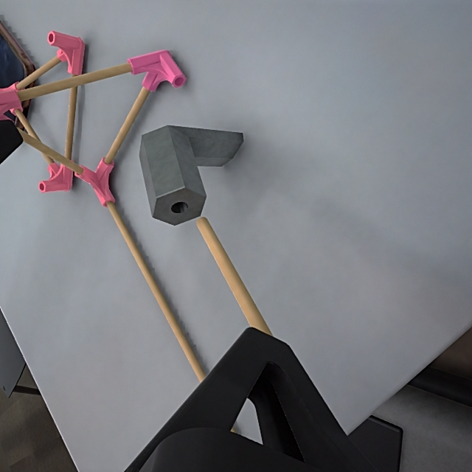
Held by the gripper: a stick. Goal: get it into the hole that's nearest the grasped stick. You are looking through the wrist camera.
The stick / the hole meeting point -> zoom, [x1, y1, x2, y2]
[130, 170, 260, 300]
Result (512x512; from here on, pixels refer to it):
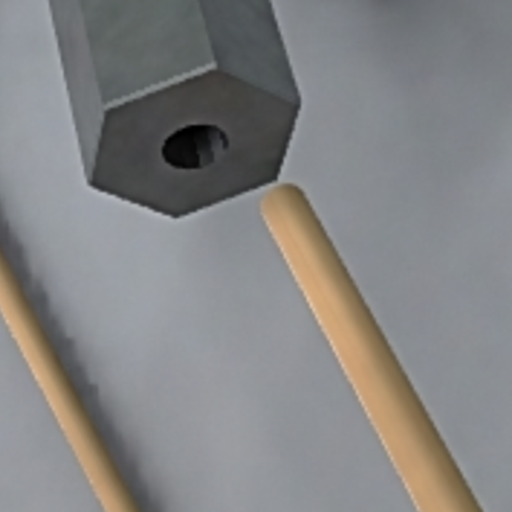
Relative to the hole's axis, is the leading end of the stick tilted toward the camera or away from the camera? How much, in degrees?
10° away
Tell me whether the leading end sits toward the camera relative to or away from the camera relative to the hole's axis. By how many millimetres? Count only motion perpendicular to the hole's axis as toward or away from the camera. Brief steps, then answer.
Leading end at [281, 200], hole at [195, 147]
Gap along the axis ≈ 5.1 mm
Pushed straight in, it lands at [270, 162]
Its miss has a component of 34.2 px away from the camera
Scale that way ≈ 6.18 px/mm
Offset = 34.2 / 6.18 = 5.5 mm
Final answer: 5.5 mm away
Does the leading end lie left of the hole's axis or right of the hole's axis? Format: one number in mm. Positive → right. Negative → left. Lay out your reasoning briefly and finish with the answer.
Leading end at [281, 200], hole at [195, 147]
Gap along the axis ≈ 5.1 mm
Pushed straight in, it lands at [270, 162]
Its miss has a component of 68.3 px right
Scale that way ≈ 9.82 px/mm
Offset = 68.3 / 9.82 = 7.0 mm
Final answer: 7.0
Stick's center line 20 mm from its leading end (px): [351, 329]
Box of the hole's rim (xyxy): [161, 124, 228, 169]
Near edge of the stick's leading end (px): [276, 183]
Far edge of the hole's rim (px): [201, 167]
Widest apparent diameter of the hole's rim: 68 px
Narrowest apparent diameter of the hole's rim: 43 px
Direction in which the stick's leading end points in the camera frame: [-0.39, -0.63, 0.68]
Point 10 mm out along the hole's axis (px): [215, 224]
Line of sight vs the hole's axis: 51°
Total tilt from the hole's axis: 13°
